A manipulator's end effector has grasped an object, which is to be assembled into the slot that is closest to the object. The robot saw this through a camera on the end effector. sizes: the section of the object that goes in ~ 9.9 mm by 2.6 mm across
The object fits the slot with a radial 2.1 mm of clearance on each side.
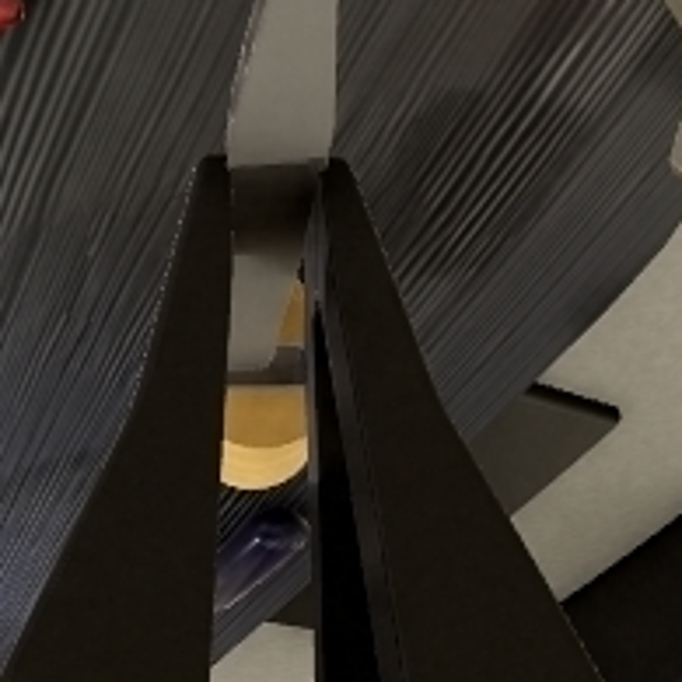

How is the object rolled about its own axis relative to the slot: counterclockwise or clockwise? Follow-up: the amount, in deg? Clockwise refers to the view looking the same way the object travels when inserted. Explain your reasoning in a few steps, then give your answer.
Across its leading end, its midline runs from (221, 362) to (268, 361)
Matched to the slot, that would run from (221, 361) to (268, 361)
So it's rolled about 2° counterclockwise
So: 2 degrees counterclockwise
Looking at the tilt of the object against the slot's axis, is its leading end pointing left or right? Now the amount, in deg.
0 degrees
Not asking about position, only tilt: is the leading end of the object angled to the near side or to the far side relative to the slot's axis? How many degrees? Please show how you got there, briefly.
Leading end at (245, 361)
50 mm back along its center line: (265, 216)
If it were straight, that would be at (258, 245)
The difference has a component of 30.0 px to the far side
At about 7.79 px/mm, that's 30.0 / 7.79 = 3.9 mm
Its back end leans asin(3.9 / 50) = 4° that way, so its leading end points to the near side
So: 4 degrees to the near side
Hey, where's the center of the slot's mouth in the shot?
(261, 366)
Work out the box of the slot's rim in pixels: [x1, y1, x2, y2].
[218, 345, 304, 386]
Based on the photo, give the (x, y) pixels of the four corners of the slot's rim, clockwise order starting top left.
(218, 346), (303, 345), (304, 385), (218, 386)
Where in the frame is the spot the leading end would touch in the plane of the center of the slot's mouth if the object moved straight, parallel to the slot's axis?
(245, 362)
